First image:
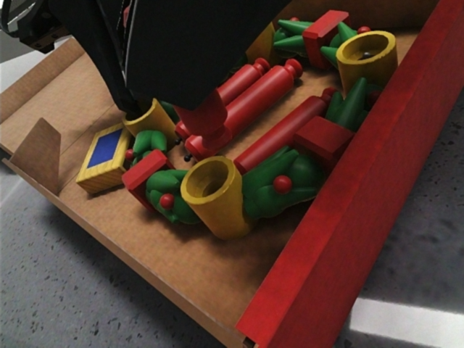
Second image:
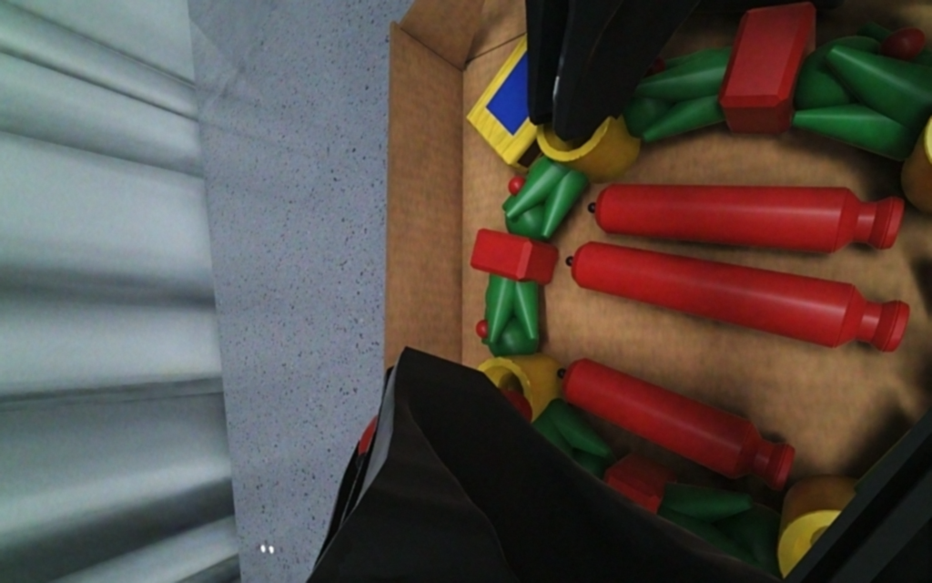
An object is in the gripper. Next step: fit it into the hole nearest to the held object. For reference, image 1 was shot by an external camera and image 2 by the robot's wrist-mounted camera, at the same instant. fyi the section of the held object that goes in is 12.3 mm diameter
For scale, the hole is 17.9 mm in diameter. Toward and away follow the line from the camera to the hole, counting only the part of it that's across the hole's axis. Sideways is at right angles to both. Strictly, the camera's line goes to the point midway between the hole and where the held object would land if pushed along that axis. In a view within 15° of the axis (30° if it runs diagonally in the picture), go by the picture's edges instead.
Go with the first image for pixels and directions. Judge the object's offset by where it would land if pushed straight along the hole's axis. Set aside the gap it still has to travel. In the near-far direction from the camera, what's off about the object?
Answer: It's too far from the camera.
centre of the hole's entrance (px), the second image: (499, 394)
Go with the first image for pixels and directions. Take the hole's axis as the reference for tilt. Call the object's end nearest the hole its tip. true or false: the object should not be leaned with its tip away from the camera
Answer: false
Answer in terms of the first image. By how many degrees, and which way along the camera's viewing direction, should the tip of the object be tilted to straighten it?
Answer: 2° away from the camera
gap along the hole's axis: 9.2 mm
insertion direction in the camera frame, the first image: [0.41, 0.63, 0.66]
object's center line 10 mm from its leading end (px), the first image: (207, 121)
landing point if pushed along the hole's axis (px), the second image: (531, 406)
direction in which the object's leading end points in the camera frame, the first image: [0.37, 0.67, 0.64]
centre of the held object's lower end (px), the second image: (515, 411)
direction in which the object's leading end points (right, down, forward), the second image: [0.58, 0.07, 0.81]
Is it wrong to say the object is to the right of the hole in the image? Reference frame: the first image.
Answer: No
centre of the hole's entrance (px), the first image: (206, 178)
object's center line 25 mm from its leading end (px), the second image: (465, 428)
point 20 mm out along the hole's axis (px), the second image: (459, 403)
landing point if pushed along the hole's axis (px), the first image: (228, 157)
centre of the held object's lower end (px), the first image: (218, 141)
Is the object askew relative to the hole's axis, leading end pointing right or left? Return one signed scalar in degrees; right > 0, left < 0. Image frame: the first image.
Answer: -3
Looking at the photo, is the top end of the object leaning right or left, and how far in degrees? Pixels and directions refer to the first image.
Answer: Right, 3°
